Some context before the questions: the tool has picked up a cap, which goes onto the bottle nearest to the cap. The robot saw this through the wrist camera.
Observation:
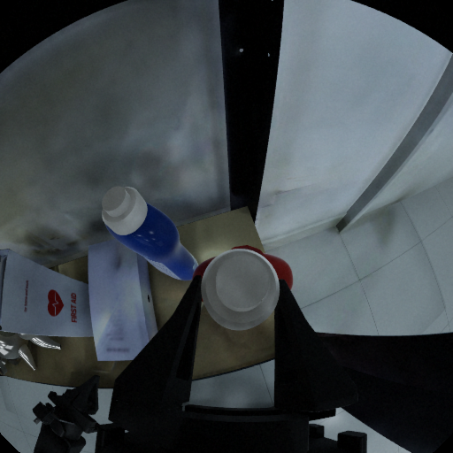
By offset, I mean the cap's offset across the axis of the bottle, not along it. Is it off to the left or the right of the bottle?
left

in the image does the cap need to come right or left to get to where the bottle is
right

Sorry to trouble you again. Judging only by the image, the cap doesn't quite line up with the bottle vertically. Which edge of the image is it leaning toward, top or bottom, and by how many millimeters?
Bottom, 21 mm

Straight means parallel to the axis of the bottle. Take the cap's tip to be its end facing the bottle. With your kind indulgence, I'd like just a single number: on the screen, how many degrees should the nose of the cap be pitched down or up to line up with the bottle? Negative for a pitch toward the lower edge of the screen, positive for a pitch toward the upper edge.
+4.3°

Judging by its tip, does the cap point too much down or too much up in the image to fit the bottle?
down

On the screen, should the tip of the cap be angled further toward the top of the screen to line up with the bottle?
Yes
